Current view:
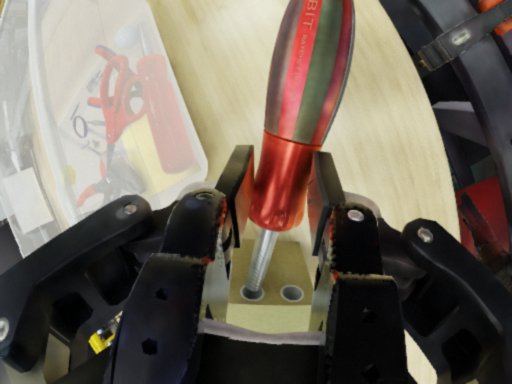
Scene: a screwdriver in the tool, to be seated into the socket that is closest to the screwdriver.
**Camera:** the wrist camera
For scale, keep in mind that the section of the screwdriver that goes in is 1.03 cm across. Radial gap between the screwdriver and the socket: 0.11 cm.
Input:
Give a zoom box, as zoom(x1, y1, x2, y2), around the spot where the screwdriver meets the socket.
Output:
zoom(190, 230, 290, 330)
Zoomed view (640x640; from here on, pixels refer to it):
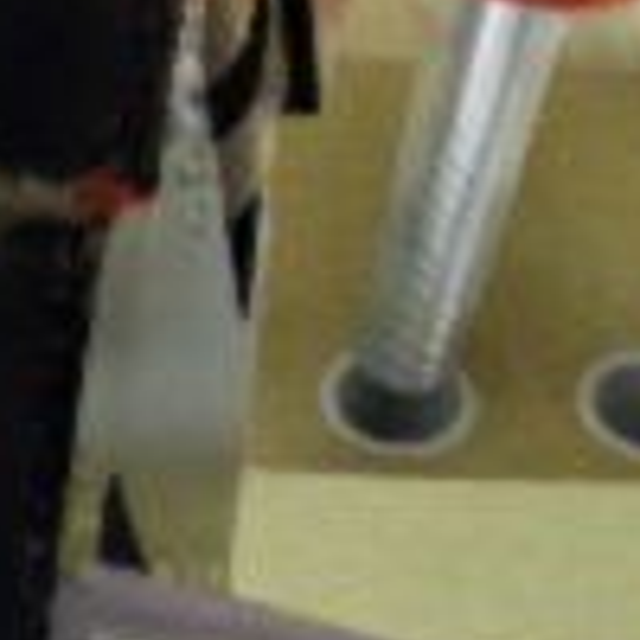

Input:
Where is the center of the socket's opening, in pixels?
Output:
(398, 397)

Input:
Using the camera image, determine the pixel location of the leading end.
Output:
(404, 355)

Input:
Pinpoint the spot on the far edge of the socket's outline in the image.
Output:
(404, 353)

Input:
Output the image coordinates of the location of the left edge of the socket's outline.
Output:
(334, 389)

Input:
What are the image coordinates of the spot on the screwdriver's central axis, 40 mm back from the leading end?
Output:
(496, 26)

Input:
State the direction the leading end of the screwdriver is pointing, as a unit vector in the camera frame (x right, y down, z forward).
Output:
[-0.19, 0.88, 0.43]

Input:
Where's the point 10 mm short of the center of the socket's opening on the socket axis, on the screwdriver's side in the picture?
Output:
(408, 324)

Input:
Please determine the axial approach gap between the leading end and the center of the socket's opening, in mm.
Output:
4.3 mm

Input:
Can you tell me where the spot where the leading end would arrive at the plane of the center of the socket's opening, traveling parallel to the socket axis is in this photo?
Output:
(400, 385)

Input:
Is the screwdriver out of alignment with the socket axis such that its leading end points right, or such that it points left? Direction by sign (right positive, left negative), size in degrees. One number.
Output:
-6

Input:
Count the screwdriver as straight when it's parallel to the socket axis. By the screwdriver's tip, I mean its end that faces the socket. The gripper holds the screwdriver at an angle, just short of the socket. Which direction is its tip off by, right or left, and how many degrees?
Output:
Left, 6 degrees
